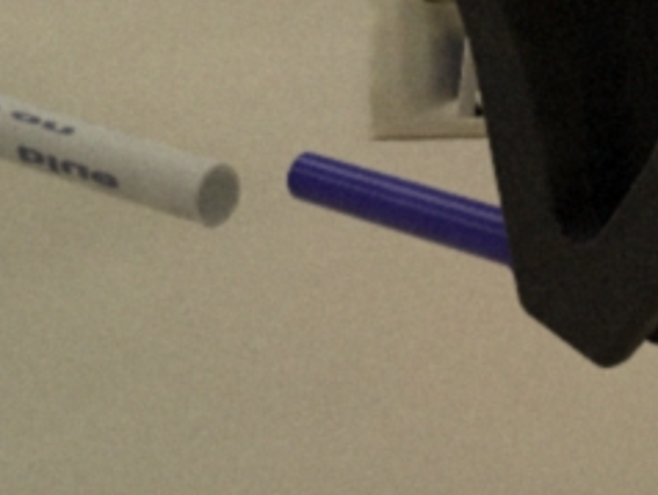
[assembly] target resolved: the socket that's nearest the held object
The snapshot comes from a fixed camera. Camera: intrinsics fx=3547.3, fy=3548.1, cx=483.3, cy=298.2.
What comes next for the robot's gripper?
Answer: Tilt the held object's tail end 3° to the far side, pivoting on its leading end. Move the held object 5.5 mm toward the bottom of the picture and 2.8 mm to the far side. Then slide it straight in.
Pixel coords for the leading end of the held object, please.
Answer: [304, 176]
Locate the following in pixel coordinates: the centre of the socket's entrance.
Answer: [216, 196]
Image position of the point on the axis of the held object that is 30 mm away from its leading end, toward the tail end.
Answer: [487, 231]
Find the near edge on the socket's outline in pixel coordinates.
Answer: [199, 190]
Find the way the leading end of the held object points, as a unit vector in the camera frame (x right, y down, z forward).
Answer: [-0.73, -0.23, 0.64]
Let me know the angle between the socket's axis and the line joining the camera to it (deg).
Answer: 48°
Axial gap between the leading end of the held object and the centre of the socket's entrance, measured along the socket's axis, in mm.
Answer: 15.1 mm
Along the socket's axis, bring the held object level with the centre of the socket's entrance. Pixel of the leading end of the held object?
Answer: [215, 148]
